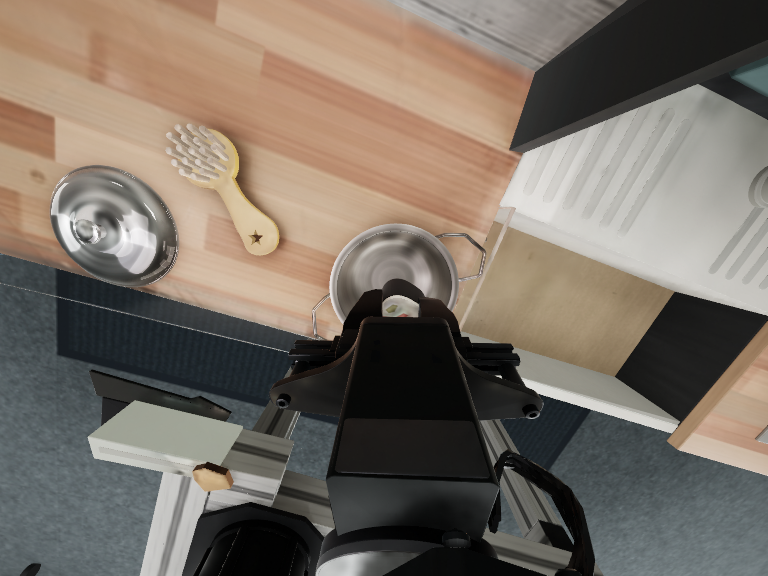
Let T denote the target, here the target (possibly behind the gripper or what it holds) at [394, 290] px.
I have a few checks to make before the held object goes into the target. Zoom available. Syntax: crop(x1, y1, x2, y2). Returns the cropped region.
crop(280, 160, 490, 370)
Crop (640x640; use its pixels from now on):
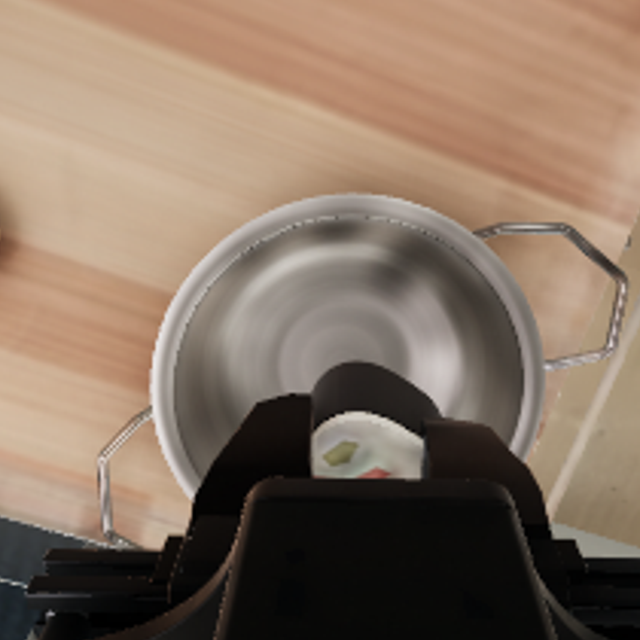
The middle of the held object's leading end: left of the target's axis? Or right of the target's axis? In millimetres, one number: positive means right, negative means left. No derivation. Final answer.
0
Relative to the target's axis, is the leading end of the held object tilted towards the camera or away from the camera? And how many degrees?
12° towards
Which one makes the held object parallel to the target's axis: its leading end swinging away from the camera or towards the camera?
away
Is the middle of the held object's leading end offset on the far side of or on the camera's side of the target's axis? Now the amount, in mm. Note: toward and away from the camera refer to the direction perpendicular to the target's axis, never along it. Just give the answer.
0 mm
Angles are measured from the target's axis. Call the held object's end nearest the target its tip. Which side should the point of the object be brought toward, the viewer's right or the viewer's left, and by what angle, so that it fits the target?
The viewer's left, 7°
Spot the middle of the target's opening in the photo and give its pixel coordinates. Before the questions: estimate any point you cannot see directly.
[350, 398]
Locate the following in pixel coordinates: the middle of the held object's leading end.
[360, 431]
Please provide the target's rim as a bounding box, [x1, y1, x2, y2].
[173, 218, 525, 555]
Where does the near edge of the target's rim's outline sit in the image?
[306, 222]
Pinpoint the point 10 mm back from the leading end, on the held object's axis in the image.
[360, 458]
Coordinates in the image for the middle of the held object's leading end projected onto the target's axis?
[358, 430]
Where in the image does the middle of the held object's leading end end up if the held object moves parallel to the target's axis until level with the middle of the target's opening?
[352, 399]
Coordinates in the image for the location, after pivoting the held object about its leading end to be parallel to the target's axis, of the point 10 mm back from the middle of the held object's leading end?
[364, 448]
